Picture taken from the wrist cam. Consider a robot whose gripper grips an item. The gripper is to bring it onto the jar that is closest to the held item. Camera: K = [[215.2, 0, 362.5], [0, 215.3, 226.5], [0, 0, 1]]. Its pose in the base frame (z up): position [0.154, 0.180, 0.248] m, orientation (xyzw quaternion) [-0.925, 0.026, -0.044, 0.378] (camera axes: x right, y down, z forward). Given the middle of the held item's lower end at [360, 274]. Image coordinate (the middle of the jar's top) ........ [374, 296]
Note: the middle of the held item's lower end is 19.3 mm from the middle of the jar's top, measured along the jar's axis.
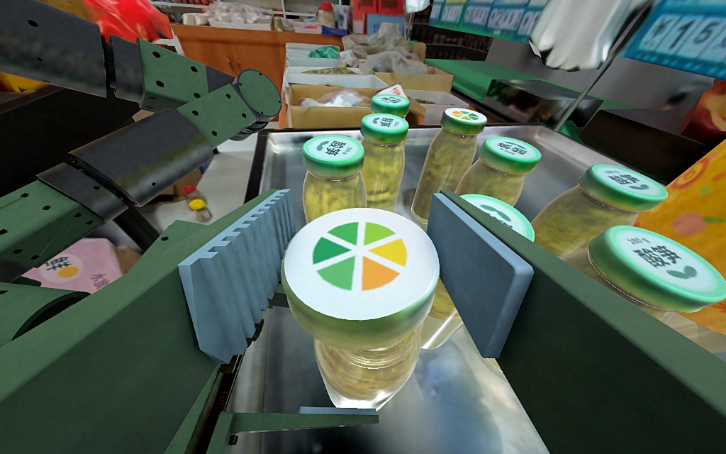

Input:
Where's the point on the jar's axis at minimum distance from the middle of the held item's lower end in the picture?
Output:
[379, 272]

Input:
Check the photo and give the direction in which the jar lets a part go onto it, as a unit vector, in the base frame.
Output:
[0.00, 0.00, -1.00]

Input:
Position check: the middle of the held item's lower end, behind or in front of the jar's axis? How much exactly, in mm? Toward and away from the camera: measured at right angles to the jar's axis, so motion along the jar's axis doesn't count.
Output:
in front, 2.3 mm

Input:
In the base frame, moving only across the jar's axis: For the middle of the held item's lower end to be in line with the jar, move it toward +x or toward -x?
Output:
+x

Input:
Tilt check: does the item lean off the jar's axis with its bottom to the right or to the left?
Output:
right

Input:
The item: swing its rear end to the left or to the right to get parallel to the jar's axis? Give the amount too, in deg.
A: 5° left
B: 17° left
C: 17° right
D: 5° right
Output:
D

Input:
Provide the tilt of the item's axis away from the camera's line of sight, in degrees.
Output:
38°

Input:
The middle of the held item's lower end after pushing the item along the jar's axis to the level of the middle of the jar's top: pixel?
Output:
[358, 298]

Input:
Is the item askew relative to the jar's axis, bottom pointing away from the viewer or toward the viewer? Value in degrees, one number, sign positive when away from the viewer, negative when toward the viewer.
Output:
-5

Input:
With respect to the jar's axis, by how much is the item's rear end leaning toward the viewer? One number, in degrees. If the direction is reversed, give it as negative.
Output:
-5

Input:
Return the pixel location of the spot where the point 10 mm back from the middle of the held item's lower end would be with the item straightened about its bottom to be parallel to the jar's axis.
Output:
[362, 258]

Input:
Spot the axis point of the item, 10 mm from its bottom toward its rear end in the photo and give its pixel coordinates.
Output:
[360, 255]

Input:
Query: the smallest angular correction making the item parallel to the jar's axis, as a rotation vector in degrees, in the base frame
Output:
[6, 4, 0]

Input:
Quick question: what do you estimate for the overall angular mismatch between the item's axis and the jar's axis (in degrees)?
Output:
8°
